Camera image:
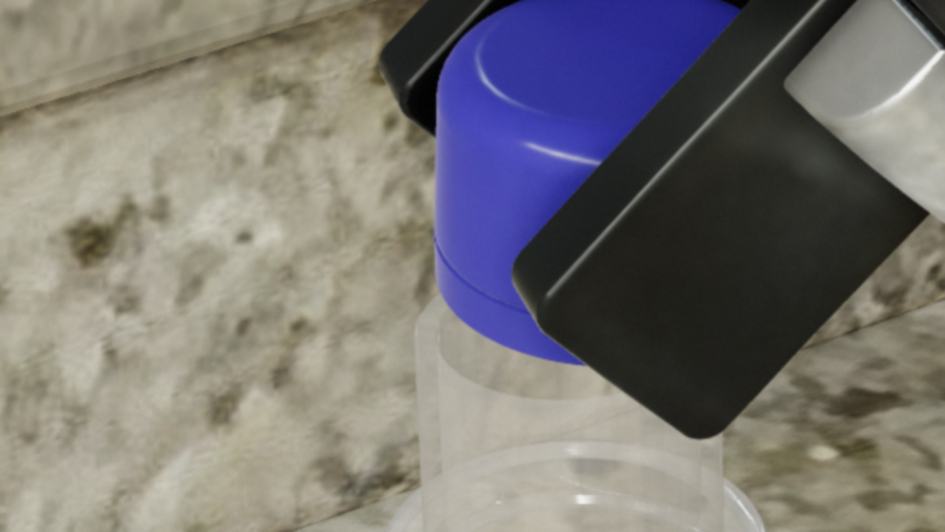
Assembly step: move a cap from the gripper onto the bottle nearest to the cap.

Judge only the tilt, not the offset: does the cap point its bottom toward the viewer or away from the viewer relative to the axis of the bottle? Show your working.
Bottom at [620, 270]
10 mm back along its center line: [620, 163]
If it were straight, that would be at [617, 161]
The difference has a component of 1.7 px toward the viewer
At about 6.04 px/mm, that's 1.7 / 6.04 = 0.3 mm
Its tail end leans asin(0.3 / 10) = 2° that way, so its bottom points away from the viewer
Final answer: away
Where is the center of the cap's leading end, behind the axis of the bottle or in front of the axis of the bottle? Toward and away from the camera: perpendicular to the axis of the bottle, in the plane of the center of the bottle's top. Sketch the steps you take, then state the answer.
Bottom at [620, 270], bottle at [566, 331]
Gap along the axis ≈ 8.5 mm
Pushed straight on, it lands at [623, 360]
Its miss has a component of 30.6 px toward the viewer
Scale that way ≈ 6.25 px/mm
Offset = 30.6 / 6.25 = 4.9 mm
Final answer: in front
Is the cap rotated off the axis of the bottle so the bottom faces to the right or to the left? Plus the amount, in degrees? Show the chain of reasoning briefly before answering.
Bottom at [620, 270]
10 mm back along its center line: [620, 163]
If it were straight, that would be at [617, 161]
The difference has a component of 2.2 px to the right
At about 12.59 px/mm, that's 2.2 / 12.59 = 0.2 mm
Its tail end leans asin(0.2 / 10) = 1° that way, so its bottom points to the left
Final answer: left, 1°
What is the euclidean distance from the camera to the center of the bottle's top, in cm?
42.9 cm
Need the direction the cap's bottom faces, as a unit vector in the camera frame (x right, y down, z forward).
[0.03, 0.85, 0.52]
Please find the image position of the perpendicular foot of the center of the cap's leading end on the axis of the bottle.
[563, 242]
